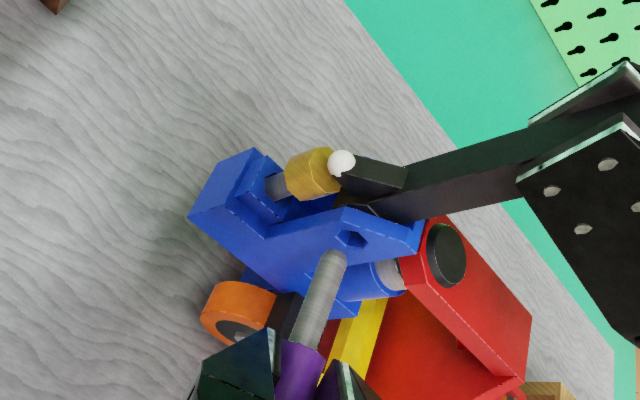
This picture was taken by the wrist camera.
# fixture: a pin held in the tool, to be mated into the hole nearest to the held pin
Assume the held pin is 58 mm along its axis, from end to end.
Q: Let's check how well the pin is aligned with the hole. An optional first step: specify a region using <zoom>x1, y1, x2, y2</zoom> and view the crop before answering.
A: <zoom>280, 200, 430, 350</zoom>
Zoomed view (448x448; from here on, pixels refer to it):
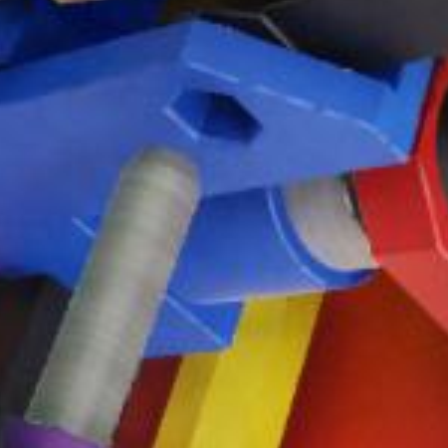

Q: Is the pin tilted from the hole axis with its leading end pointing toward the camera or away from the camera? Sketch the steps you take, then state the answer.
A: If it were straight, the pin would be seen about 61° from end-on
It's seen about 67° from end-on
Its back end leans 67 - 61 = 6° away from the camera, so its leading end points toward the camera
Answer: toward

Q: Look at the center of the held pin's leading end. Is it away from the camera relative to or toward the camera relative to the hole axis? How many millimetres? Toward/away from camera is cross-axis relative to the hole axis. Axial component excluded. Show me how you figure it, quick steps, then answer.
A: Leading end at (169, 161), hole at (213, 118)
Gap along the axis ≈ 6.6 mm
Pushed straight in, it lands at (190, 107)
Its miss has a component of 1.8 px toward the camera
Scale that way ≈ 5.11 px/mm
Offset = 1.8 / 5.11 = 0.4 mm
Answer: toward, 0.4 mm

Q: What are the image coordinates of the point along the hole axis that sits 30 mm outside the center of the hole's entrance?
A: (114, 382)

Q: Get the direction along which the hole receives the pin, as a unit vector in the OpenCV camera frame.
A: [0.33, -0.77, 0.55]

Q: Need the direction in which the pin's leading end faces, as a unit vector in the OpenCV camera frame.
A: [0.34, -0.82, 0.46]

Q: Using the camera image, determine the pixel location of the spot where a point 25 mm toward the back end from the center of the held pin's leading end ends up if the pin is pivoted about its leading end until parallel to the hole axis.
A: (82, 386)
